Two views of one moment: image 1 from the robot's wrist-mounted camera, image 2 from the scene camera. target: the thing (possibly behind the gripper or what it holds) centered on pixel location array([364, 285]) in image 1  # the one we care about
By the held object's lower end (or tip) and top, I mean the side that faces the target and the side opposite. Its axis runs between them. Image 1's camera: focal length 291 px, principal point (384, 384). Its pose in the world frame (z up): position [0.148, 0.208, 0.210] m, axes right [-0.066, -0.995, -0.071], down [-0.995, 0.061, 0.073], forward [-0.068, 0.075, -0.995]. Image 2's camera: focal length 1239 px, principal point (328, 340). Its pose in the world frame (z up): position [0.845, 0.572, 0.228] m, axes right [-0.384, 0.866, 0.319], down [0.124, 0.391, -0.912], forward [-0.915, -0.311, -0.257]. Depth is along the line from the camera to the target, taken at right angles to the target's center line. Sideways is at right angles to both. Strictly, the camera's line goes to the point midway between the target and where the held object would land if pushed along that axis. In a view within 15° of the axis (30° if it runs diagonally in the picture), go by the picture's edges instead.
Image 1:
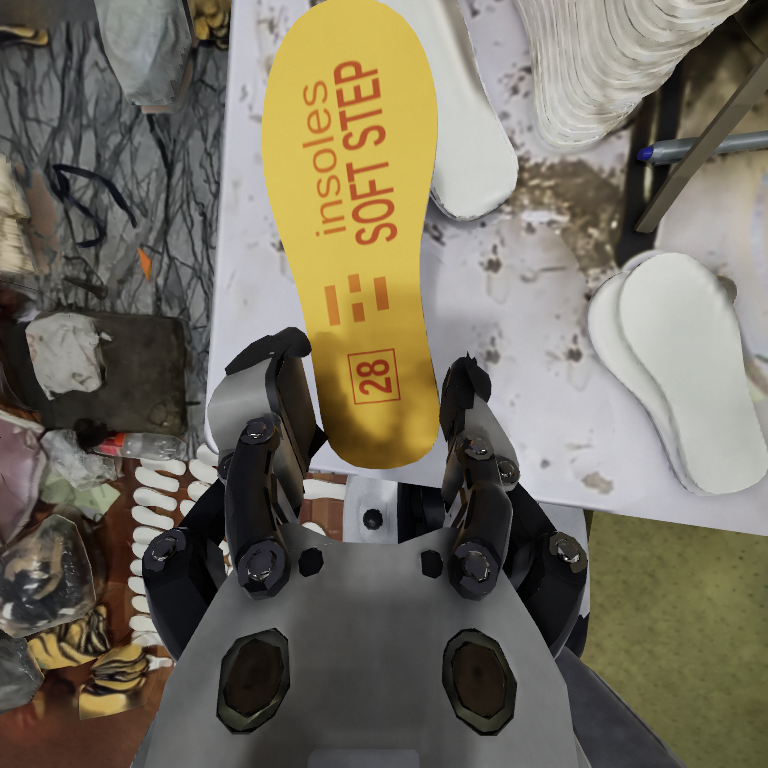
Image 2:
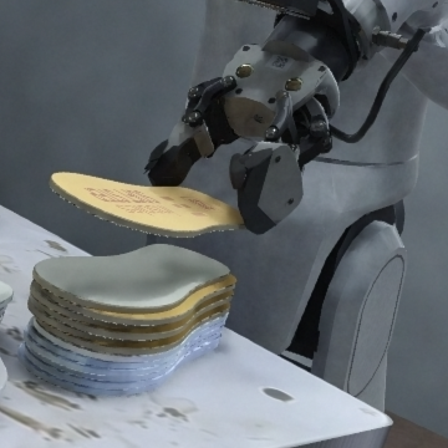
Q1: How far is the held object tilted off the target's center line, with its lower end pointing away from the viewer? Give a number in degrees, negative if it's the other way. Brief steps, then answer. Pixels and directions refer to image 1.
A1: Lower end at (353, 260)
10 mm back along its center line: (347, 253)
If it were straight, that would be at (349, 252)
The difference has a component of 0.6 px toward the viewer
At about 2.43 px/mm, that's 0.6 / 2.43 = 0.2 mm
Its top leans asin(0.2 / 10) = 1° that way, so its lower end points away from the viewer
So: +1

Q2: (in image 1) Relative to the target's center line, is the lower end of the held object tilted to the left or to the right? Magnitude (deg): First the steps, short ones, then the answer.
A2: Lower end at (353, 260)
10 mm back along its center line: (347, 253)
If it were straight, that would be at (349, 252)
The difference has a component of 2.3 px to the left
At about 2.41 px/mm, that's 2.3 / 2.41 = 1.0 mm
Its top leans asin(1.0 / 10) = 6° that way, so its lower end points to the right
So: right, 6°
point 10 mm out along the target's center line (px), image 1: (361, 280)
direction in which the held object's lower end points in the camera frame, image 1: [0.14, -0.14, 0.98]
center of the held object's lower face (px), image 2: (166, 212)
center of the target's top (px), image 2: (149, 273)
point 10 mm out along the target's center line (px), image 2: (154, 258)
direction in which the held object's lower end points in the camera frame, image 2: [-0.41, 0.89, 0.22]
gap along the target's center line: 39.0 mm
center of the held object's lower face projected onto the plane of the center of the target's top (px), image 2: (147, 273)
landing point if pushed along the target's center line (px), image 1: (365, 283)

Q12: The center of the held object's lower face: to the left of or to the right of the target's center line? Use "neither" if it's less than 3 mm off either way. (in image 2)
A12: neither

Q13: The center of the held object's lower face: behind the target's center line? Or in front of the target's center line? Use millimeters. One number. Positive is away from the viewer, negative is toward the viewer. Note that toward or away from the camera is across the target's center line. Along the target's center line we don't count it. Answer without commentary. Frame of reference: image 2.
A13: -0.2

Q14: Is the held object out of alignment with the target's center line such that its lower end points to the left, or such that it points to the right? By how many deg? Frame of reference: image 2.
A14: left, 6°
